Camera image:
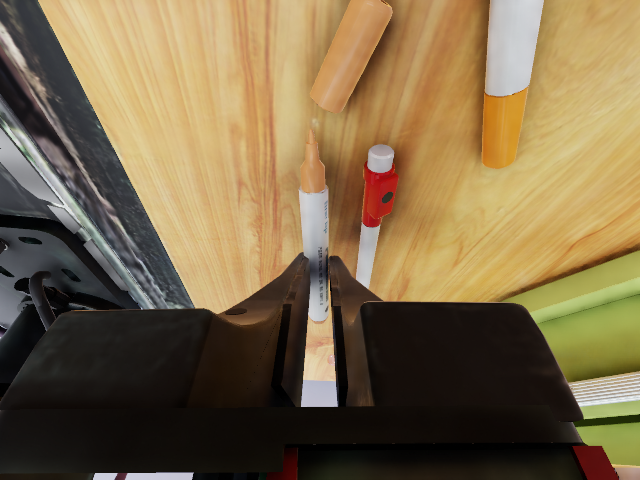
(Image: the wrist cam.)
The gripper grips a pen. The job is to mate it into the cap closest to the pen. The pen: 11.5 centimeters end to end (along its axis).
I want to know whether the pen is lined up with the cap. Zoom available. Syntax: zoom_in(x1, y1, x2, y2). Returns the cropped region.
zoom_in(230, 70, 390, 230)
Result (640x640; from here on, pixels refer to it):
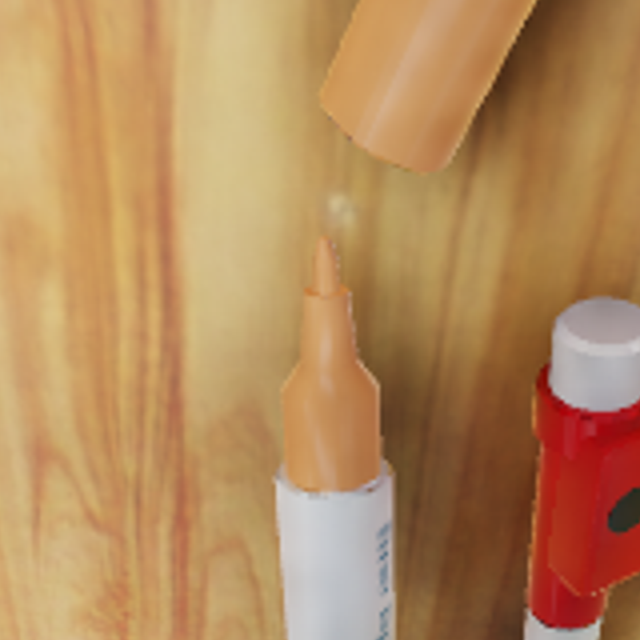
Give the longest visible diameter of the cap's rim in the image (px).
126 px
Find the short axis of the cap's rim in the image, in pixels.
46 px
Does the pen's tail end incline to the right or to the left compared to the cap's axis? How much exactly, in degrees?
right, 28.4°
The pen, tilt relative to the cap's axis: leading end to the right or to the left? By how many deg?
left, 28.4°
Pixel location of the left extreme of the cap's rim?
[328, 99]
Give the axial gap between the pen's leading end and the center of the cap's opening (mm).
11 mm
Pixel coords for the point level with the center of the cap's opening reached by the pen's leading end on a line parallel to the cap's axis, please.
[374, 130]
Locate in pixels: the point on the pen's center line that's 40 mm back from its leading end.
[338, 593]
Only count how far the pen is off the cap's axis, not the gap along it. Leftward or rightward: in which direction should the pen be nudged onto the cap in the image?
Rightward
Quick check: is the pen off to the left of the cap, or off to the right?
It's off to the left.
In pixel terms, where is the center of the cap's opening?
[383, 132]
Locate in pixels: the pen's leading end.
[324, 236]
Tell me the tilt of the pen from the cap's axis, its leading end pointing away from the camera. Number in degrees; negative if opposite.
8.3
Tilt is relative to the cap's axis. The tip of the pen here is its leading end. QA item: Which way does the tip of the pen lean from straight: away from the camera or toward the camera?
The tip leans 8.3° away from the camera.
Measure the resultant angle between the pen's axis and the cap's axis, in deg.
29.5°
